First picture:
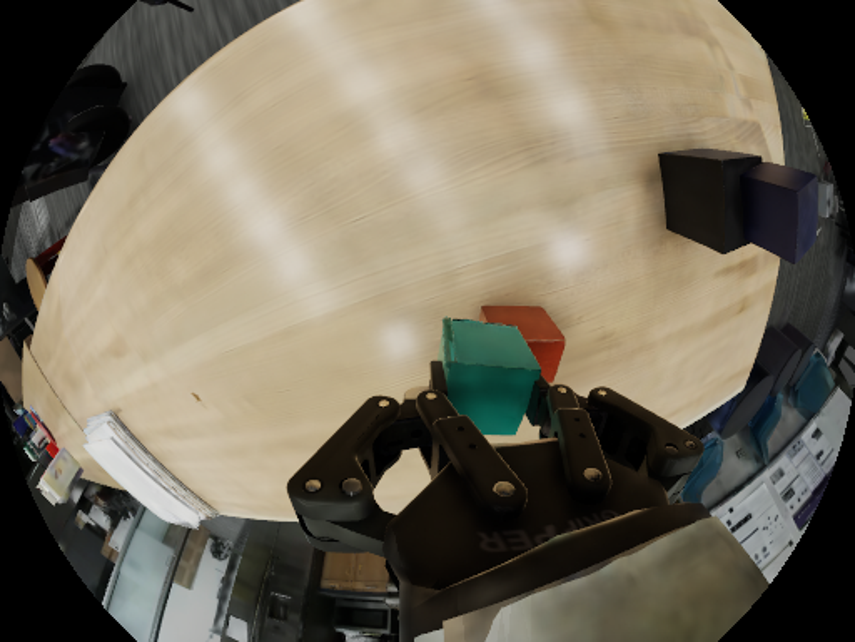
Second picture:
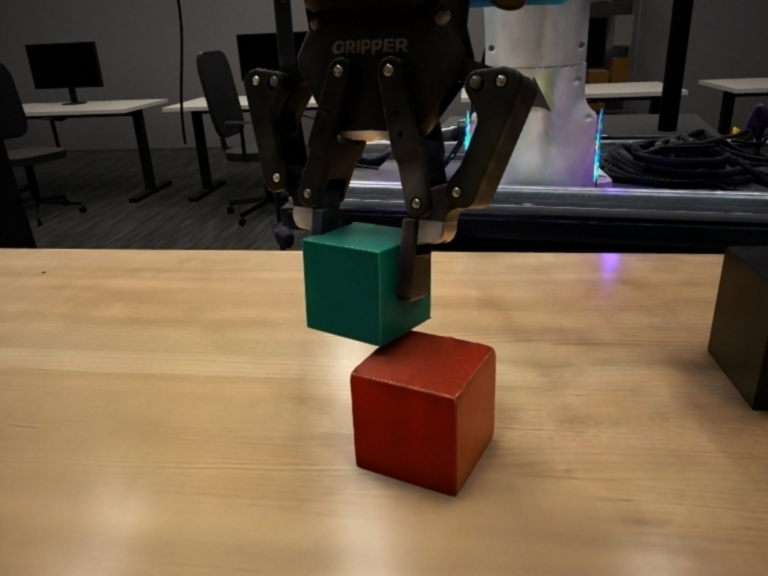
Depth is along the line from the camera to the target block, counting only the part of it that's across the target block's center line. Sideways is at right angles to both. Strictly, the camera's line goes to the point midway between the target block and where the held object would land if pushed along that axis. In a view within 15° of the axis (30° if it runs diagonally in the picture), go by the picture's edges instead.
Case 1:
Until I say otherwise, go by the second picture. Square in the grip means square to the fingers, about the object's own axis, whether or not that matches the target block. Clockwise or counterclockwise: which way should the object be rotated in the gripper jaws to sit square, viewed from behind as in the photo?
Counterclockwise
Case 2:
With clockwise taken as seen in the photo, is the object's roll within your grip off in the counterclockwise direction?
No
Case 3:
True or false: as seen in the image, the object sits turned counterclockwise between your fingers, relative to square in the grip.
False
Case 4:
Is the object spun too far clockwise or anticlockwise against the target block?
clockwise
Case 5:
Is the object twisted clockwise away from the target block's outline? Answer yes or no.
Yes
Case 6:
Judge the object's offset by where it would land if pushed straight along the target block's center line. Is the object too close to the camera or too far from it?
Too far
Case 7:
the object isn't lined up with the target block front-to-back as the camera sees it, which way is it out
back, away from the camera
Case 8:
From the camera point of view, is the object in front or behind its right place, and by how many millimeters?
Behind, 32.5 mm
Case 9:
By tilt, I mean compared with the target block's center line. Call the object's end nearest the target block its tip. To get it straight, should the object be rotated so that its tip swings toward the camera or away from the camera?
Away from the camera
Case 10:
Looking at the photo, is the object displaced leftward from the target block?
Yes
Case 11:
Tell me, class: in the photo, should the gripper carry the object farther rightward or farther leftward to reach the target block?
It should carry it farther rightward.
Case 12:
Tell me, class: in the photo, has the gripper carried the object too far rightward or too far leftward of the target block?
It has carried it too far leftward.
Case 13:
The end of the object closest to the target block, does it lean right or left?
It leans left.
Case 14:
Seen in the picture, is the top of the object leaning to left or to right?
right
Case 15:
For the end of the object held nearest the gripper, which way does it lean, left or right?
right
